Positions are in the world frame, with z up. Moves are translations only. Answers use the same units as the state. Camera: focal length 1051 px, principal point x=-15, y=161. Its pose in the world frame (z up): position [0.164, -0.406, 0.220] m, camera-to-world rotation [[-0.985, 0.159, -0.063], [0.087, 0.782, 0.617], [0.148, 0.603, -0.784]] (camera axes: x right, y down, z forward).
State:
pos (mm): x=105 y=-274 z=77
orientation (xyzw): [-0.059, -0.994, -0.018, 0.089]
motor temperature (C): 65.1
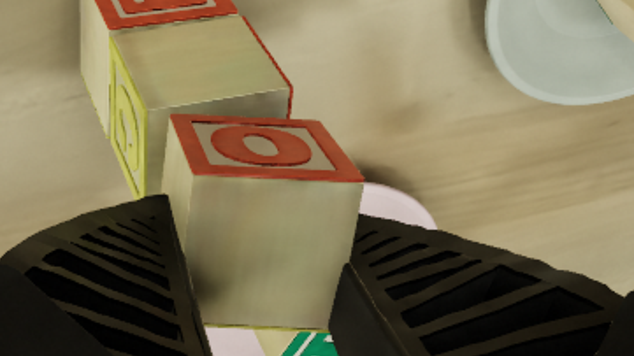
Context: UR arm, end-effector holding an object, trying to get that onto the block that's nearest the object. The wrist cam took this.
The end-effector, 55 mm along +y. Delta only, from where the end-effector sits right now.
x=0 y=55 z=0

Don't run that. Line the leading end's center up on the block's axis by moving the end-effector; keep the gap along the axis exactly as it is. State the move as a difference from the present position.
x=1 y=-2 z=0
